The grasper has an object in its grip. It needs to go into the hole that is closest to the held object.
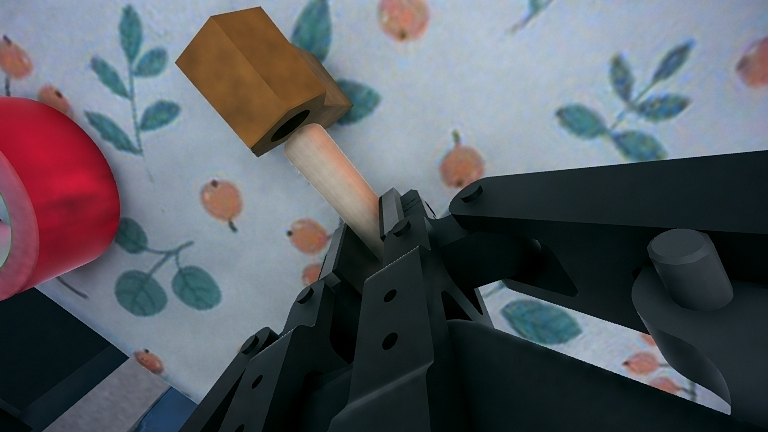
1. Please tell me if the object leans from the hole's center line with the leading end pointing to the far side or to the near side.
near side

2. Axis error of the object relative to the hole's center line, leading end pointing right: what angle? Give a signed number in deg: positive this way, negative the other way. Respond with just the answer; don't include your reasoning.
-0.8

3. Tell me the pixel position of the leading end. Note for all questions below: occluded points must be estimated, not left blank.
(295, 131)

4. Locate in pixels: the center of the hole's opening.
(290, 126)

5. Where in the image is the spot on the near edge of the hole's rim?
(286, 121)

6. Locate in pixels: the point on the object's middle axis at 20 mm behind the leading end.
(334, 177)

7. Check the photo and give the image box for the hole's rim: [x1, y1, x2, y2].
[270, 109, 309, 141]

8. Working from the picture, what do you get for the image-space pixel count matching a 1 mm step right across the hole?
3.0

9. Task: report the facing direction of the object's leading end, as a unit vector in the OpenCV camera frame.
[-0.61, -0.73, -0.30]

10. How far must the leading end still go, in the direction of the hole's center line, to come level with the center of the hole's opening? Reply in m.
0.0028 m

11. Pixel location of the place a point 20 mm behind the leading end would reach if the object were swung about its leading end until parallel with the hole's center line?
(334, 178)

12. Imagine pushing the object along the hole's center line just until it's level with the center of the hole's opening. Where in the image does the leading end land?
(289, 125)
